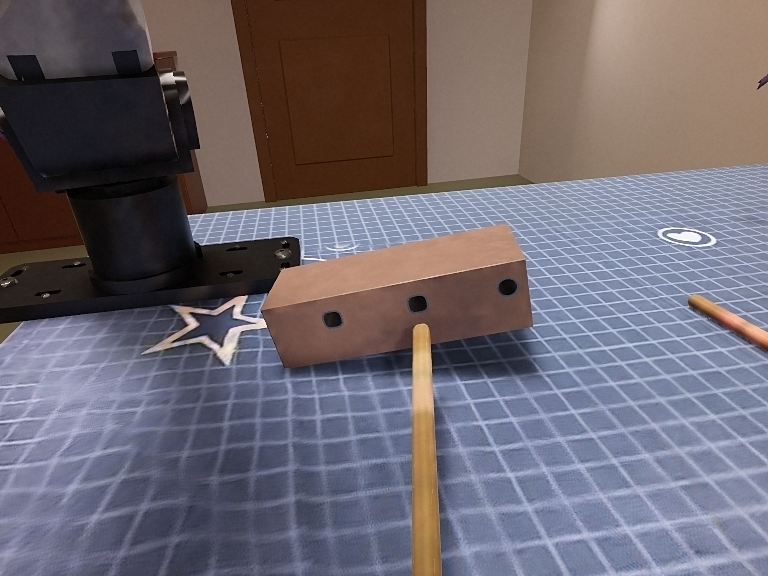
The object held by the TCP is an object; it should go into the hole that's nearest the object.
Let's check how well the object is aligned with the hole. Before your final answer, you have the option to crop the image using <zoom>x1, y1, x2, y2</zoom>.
<zoom>350, 270, 450, 370</zoom>
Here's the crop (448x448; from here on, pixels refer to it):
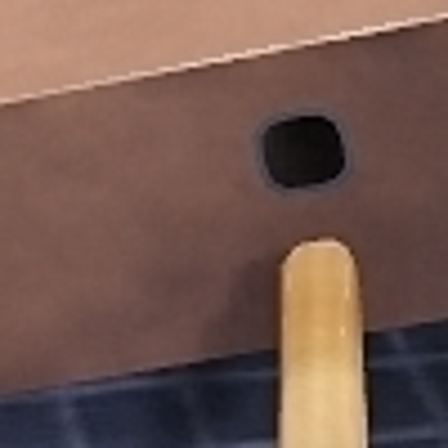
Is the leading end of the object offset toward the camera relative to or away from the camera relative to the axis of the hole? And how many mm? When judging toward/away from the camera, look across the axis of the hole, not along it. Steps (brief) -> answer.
Leading end at [320, 262], hole at [303, 152]
Gap along the axis ≈ 15.7 mm
Pushed straight in, it lands at [317, 178]
Its miss has a component of 26.2 px away from the camera
Scale that way ≈ 8.62 px/mm
Offset = 26.2 / 8.62 = 3.0 mm
Final answer: away, 3.0 mm
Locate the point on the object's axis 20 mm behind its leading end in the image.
[322, 385]
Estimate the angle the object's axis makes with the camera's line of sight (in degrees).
32°
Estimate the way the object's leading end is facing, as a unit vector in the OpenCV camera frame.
[0.06, -0.45, 0.89]
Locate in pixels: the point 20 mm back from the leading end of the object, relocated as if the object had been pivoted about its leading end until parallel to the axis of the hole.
[324, 389]
